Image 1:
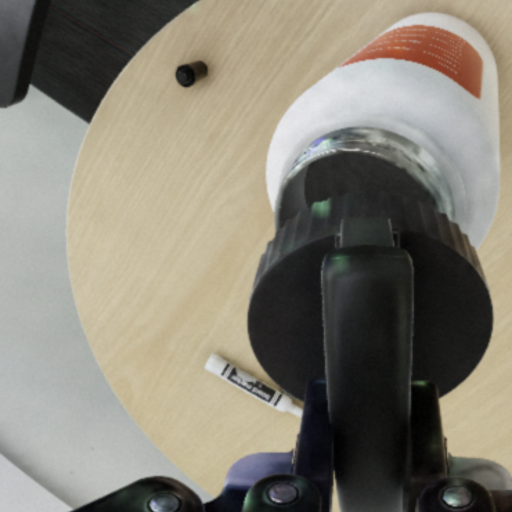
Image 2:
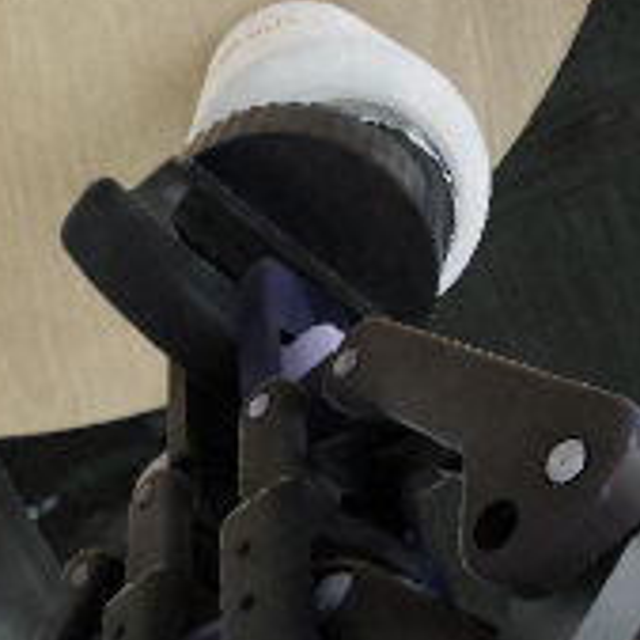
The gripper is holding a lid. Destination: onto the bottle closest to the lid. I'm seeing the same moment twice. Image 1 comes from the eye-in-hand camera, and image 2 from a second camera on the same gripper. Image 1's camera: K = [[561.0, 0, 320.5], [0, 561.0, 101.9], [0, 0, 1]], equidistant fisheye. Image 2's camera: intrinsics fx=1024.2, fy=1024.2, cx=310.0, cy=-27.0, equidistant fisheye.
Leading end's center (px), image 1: (369, 291)
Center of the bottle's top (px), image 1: (356, 231)
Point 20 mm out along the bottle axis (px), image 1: (339, 262)
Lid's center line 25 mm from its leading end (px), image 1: (369, 344)
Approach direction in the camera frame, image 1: [0.29, -0.26, 0.92]
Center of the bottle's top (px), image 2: (349, 224)
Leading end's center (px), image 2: (297, 235)
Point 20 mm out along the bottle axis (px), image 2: (357, 247)
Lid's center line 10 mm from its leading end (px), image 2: (292, 253)
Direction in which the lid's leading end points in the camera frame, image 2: [0.10, -0.19, 0.98]
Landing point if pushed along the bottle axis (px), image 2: (294, 217)
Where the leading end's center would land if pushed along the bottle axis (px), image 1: (379, 265)
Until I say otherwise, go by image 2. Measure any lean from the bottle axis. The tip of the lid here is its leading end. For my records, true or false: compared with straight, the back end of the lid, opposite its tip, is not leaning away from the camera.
False
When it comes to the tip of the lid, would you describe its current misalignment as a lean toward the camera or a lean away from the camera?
Toward
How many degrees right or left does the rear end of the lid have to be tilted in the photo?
11.5° right.
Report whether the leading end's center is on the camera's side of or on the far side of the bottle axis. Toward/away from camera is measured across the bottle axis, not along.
Camera's side
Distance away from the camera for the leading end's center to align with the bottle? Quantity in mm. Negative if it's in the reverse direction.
6
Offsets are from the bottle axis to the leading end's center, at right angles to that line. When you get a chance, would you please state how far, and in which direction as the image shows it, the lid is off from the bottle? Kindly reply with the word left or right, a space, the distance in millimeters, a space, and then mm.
left 13 mm
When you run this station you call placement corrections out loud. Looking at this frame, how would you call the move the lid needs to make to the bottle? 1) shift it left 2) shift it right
2
